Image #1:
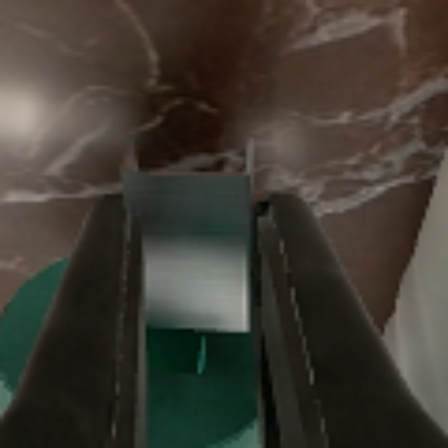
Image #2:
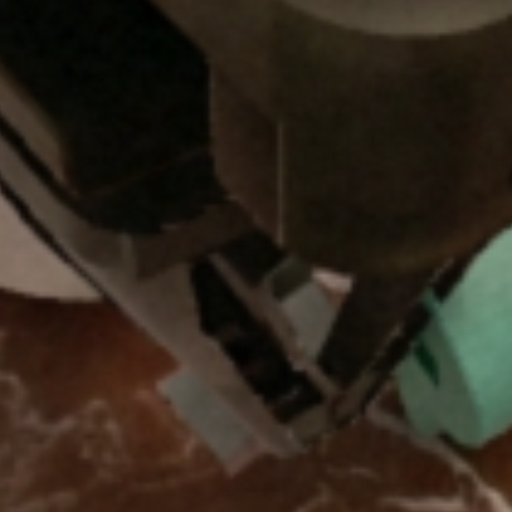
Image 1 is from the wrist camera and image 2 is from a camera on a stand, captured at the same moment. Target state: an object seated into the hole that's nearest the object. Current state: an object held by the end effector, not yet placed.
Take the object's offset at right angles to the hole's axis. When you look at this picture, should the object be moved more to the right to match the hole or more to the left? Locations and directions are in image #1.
left
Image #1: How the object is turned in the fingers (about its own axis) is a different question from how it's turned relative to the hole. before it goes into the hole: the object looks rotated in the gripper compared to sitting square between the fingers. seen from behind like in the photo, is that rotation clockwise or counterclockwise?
clockwise
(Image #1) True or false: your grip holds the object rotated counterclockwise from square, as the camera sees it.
False
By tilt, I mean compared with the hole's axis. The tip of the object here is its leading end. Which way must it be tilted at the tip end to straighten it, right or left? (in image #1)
left
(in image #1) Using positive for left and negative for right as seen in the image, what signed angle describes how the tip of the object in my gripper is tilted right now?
-9°
